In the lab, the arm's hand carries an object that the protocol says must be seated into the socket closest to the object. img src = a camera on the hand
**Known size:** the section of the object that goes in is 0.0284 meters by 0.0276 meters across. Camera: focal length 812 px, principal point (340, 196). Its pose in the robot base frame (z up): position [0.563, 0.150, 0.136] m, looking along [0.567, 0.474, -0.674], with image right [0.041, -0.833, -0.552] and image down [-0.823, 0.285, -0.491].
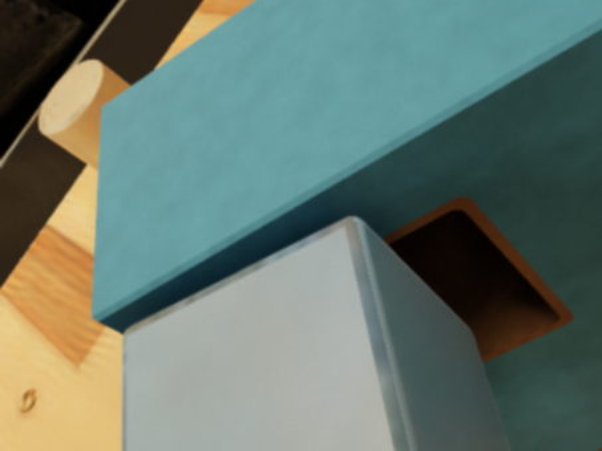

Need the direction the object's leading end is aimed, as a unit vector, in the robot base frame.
[0.97, 0.23, 0.02]
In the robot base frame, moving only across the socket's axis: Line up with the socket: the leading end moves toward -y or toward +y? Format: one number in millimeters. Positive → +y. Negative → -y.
-6.2
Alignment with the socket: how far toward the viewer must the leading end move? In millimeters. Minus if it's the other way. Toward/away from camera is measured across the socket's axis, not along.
-8.8
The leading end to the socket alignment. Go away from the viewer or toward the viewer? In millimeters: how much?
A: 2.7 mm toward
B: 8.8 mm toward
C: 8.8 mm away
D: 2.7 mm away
C
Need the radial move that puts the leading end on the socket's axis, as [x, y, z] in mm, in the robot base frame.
[1.6, -6.2, -12.9]
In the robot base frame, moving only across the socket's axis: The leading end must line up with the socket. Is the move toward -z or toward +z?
-z
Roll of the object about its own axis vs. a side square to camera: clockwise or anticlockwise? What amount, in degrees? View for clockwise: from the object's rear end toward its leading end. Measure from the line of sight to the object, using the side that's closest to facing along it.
27° anticlockwise
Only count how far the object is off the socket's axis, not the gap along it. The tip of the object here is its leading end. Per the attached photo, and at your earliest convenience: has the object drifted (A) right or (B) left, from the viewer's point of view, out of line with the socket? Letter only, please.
B
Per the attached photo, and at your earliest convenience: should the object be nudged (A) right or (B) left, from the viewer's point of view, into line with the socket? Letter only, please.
A
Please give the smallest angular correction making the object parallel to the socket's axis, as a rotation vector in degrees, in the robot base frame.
[0, 1, 1]
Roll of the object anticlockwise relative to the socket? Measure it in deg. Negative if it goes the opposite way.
-3
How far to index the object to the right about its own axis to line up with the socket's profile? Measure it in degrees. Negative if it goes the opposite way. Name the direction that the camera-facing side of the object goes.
-3
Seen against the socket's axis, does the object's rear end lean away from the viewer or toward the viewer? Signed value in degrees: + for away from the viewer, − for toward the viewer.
1
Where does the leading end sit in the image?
(307, 326)
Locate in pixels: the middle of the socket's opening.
(410, 322)
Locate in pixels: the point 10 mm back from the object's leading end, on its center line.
(321, 411)
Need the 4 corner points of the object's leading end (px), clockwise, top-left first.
(117, 325), (353, 204), (473, 327), (273, 414)
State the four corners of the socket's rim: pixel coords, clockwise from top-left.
(238, 325), (459, 206), (563, 319), (373, 408)
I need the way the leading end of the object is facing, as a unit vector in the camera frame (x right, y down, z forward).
[-0.16, -0.74, 0.65]
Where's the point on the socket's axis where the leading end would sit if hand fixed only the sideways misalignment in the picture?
(416, 345)
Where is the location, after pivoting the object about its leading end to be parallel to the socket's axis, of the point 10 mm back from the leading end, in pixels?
(321, 410)
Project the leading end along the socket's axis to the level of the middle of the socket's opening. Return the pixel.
(303, 301)
